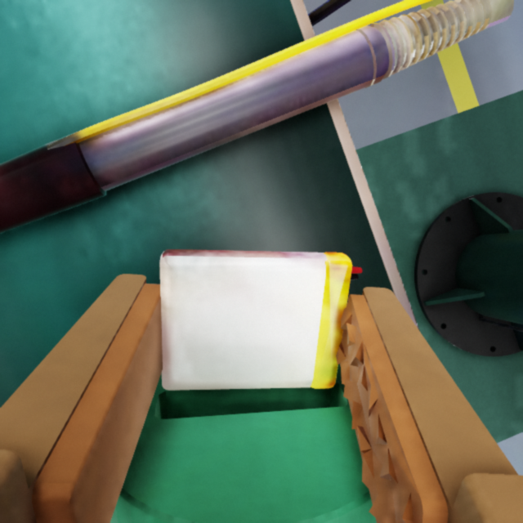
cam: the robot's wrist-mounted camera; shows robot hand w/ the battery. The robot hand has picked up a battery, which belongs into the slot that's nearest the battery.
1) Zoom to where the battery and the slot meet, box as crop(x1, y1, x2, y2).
crop(70, 170, 380, 480)
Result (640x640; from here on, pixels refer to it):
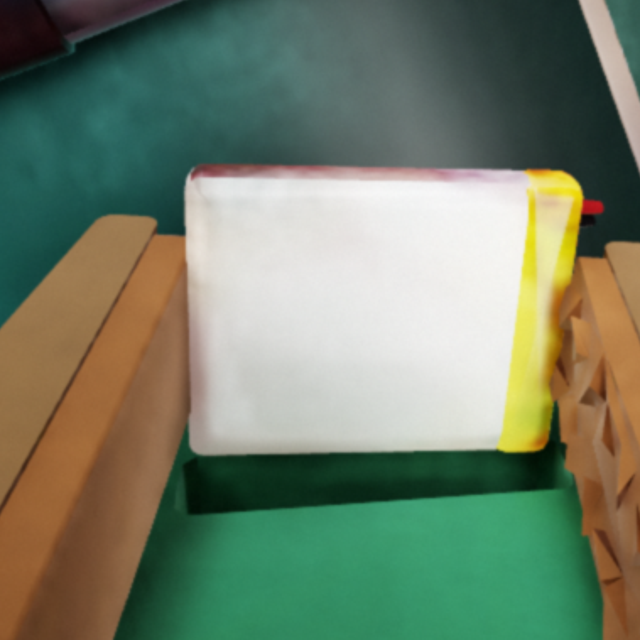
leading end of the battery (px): [370, 444]
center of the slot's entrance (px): [374, 472]
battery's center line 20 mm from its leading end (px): [384, 195]
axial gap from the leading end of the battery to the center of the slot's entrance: 2.5 mm
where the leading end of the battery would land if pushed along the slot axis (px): [371, 472]
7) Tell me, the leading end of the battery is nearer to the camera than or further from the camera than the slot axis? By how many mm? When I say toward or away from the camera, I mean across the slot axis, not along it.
nearer, 0.1 mm
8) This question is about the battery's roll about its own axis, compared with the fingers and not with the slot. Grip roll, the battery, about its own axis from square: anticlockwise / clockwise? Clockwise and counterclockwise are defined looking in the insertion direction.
anticlockwise
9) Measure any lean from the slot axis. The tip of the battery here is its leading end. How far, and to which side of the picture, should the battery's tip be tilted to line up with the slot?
4° to the right
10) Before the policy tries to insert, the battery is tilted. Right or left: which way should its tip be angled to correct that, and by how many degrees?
Right, 4 degrees
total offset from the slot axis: 0.3 mm
